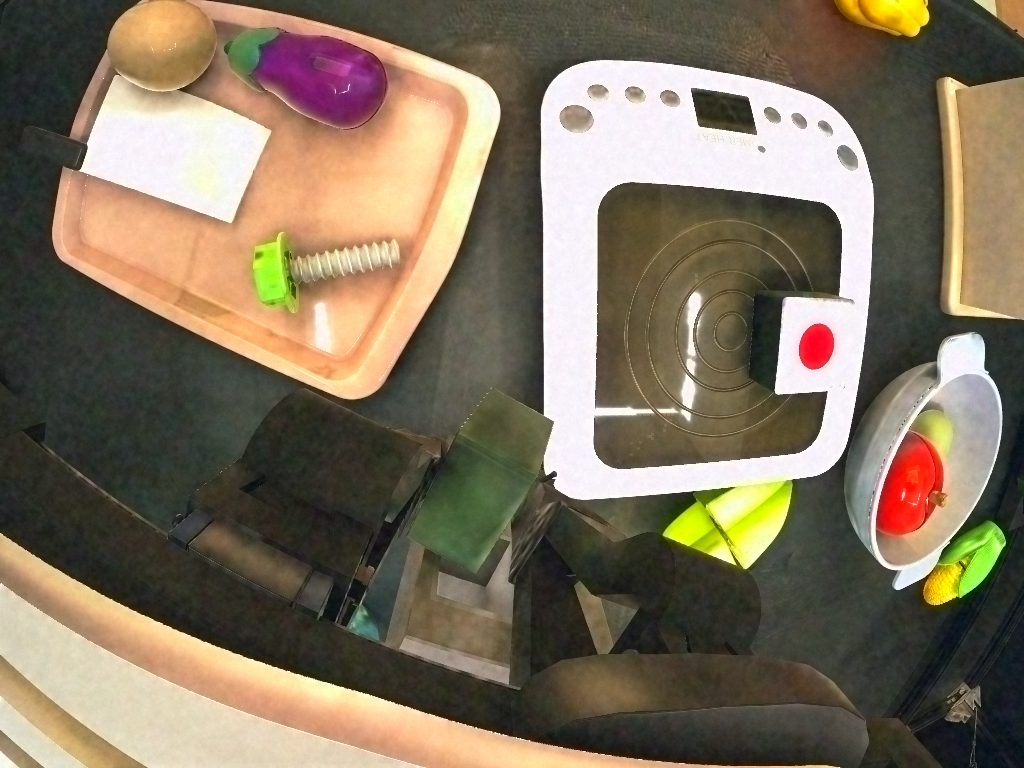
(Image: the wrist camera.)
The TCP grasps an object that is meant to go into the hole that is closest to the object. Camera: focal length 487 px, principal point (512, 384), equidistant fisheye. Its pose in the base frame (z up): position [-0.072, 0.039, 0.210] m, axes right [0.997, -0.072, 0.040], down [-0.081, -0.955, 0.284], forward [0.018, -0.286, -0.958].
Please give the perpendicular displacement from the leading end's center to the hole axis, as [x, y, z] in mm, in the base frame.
[8.8, -4.6, 6.6]

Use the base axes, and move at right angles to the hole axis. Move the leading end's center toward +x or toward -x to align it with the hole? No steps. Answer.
+x

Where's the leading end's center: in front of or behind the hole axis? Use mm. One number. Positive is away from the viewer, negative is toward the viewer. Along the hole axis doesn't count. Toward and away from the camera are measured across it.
4.3

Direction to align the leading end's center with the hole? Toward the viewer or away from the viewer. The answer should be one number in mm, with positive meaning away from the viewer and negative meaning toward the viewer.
-4.3

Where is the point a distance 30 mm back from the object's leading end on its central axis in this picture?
(500, 446)

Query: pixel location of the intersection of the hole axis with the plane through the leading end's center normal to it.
(488, 545)

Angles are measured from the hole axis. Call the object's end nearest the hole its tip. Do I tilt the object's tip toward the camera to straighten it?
Yes.

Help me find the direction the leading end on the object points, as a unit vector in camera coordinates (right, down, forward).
[-0.44, 0.83, 0.35]

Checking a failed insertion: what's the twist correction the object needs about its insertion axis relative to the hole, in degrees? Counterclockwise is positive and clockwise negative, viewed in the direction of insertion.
11°

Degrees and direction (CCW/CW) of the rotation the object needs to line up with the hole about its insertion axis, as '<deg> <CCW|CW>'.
11 CCW

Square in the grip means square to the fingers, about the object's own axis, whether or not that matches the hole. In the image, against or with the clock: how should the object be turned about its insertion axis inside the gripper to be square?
against the clock

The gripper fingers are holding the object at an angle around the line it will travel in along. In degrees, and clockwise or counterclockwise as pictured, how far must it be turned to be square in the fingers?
9 degrees, counterclockwise

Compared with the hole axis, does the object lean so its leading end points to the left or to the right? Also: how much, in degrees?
Left, 4°

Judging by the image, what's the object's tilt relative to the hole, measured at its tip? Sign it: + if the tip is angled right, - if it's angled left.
-4°

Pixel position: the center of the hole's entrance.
(478, 565)

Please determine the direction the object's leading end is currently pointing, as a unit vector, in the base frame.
[-0.50, -0.86, -0.12]

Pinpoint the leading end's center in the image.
(458, 522)

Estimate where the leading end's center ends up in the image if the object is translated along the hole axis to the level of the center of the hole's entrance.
(448, 542)
